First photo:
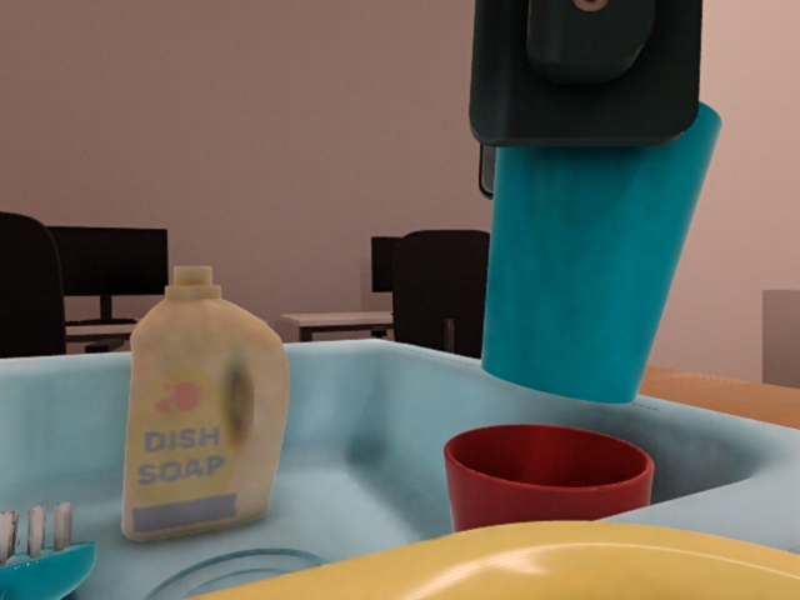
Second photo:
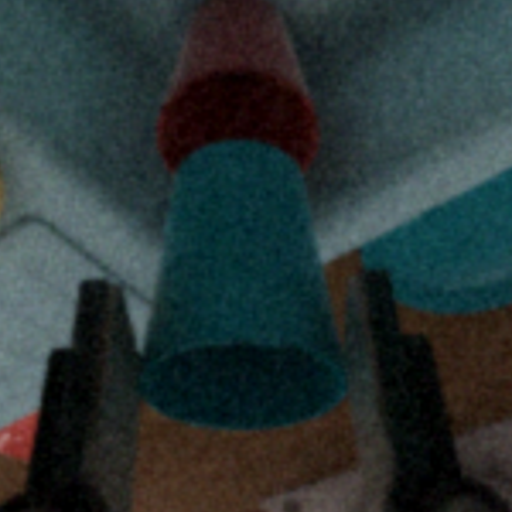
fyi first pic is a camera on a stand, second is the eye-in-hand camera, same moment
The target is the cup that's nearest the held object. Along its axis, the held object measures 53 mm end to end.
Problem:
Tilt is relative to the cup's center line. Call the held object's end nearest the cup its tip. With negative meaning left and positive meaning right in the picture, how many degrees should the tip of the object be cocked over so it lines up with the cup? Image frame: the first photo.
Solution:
10.3°
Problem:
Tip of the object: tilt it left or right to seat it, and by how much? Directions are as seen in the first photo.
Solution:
Right by 10.3°
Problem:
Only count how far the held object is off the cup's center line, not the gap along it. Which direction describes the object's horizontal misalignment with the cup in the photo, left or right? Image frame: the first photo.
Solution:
Right
